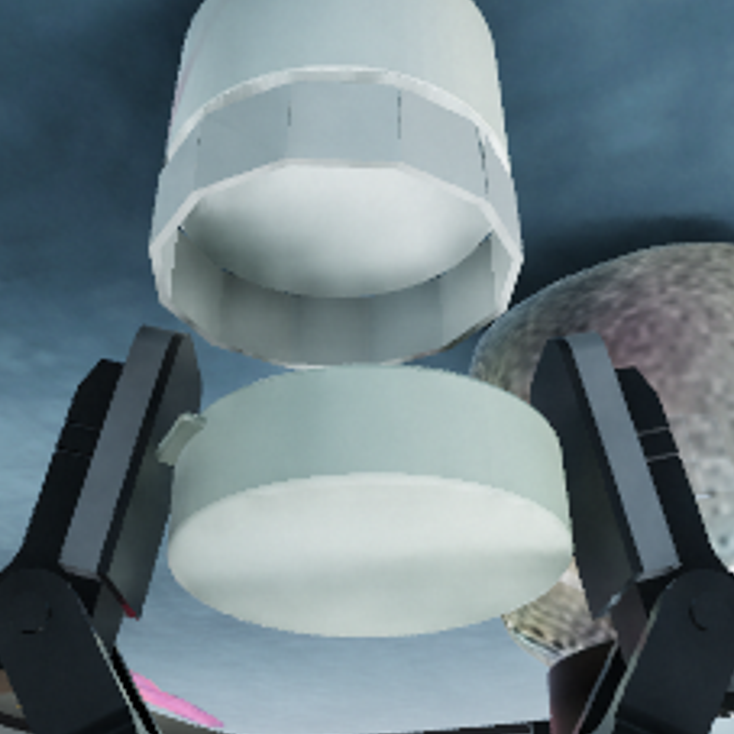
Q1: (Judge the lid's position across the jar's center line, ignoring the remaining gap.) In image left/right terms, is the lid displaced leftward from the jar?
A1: No

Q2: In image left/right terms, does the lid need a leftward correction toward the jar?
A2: Yes

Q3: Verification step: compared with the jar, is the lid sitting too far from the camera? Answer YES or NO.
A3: YES

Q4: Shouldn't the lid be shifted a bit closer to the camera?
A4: Yes

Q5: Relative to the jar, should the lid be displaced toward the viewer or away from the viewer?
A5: Toward the viewer

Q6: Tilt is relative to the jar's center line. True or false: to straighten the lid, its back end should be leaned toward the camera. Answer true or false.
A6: false

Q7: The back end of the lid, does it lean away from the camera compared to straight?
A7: No

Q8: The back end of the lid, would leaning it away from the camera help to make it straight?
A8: Yes
